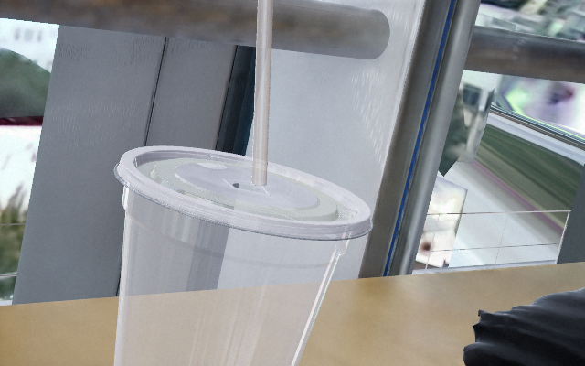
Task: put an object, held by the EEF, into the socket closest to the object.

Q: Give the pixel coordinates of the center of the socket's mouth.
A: [250, 186]
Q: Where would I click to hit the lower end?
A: [259, 184]
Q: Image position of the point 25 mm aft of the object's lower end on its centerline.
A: [261, 119]
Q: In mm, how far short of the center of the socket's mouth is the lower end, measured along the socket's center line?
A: 2.7 mm
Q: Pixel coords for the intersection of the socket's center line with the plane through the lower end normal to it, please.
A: [251, 179]
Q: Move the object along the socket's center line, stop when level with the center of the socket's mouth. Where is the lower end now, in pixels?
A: [257, 191]
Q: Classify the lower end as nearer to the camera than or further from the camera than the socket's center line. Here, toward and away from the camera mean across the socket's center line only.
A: nearer
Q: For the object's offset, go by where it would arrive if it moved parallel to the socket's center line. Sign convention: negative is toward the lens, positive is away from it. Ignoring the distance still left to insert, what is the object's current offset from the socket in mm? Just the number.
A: -5.8
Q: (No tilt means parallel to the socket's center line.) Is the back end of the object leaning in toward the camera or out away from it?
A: away
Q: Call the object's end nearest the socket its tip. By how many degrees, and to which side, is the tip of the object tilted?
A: 10° to the right
